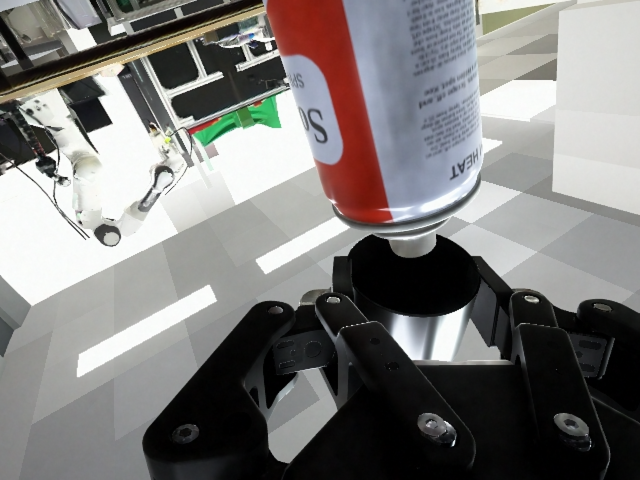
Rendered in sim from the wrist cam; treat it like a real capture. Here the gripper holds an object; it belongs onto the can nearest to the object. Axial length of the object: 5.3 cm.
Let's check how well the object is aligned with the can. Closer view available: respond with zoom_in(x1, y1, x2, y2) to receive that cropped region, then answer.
zoom_in(330, 160, 520, 350)
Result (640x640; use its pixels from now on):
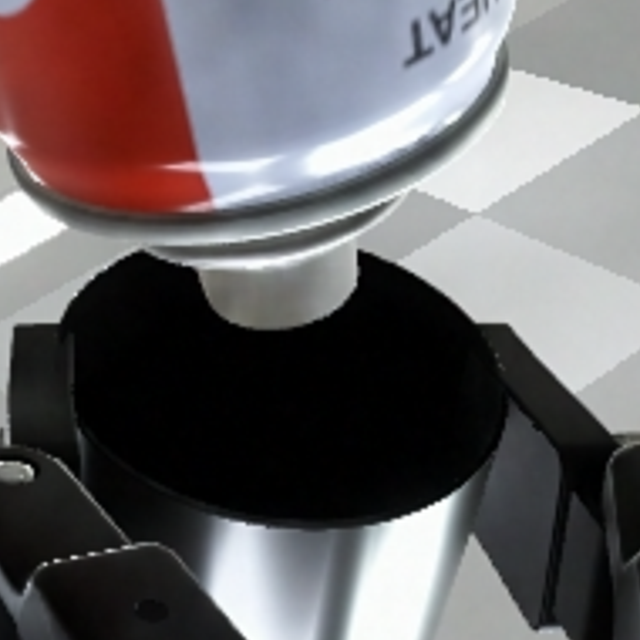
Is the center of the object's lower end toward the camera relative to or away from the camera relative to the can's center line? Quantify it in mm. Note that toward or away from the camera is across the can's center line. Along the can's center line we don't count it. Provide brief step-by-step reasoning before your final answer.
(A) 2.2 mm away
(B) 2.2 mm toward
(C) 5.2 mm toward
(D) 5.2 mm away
Leading end at (273, 357), can at (282, 287)
Gap along the axis ≈ 11.4 mm
Pushed straight on, it lands at (257, 280)
Its miss has a component of 11.4 px away from the camera
Scale that way ≈ 5.11 px/mm
Offset = 11.4 / 5.11 = 2.2 mm
Final answer: A
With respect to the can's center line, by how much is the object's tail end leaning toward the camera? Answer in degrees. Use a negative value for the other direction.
-3
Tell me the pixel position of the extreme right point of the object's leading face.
(500, 361)
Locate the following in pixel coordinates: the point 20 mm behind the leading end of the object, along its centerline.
(256, 474)
